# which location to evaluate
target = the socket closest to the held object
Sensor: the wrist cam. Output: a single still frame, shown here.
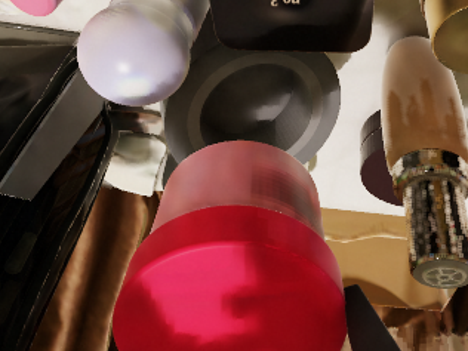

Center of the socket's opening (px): (258, 116)
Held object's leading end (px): (241, 204)
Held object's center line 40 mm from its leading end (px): (233, 318)
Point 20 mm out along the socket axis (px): (271, 141)
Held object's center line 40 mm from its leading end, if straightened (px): (281, 316)
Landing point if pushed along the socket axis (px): (206, 105)
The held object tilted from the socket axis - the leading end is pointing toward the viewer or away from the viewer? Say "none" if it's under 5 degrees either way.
Away
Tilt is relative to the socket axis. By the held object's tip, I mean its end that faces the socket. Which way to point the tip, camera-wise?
Toward the camera.
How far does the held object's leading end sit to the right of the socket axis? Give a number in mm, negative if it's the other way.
-18.7
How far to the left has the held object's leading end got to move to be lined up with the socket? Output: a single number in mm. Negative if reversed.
-18.7
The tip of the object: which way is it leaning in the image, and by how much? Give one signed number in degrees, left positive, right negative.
-15.1°
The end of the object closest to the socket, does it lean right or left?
It leans right.
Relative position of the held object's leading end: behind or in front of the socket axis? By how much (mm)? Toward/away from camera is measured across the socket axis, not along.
In front, 16.6 mm
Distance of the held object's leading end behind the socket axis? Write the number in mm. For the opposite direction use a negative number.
-16.6
